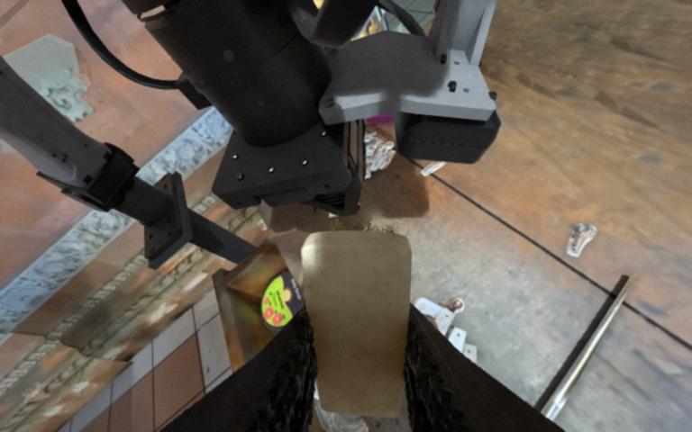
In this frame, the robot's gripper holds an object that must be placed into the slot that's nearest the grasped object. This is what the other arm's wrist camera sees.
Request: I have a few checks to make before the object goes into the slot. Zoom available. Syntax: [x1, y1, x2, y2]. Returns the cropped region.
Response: [280, 170, 380, 270]
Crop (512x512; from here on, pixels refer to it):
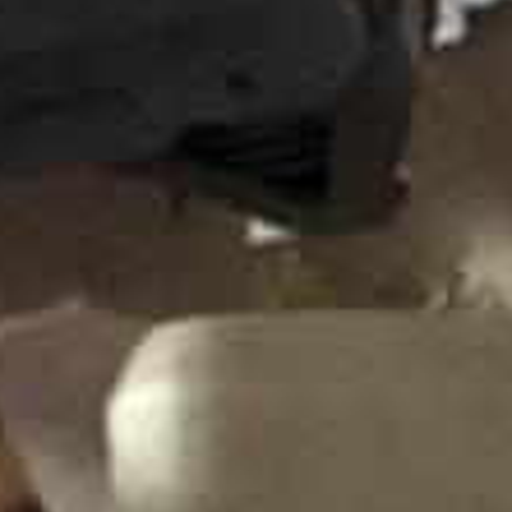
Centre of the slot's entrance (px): (176, 189)
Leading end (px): (250, 220)
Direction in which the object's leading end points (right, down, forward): [-0.90, 0.23, 0.36]
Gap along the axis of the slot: 12 mm
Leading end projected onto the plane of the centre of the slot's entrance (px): (185, 238)

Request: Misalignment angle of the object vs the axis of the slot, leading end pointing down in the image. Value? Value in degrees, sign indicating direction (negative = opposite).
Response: -0.3
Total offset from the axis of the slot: 9 mm
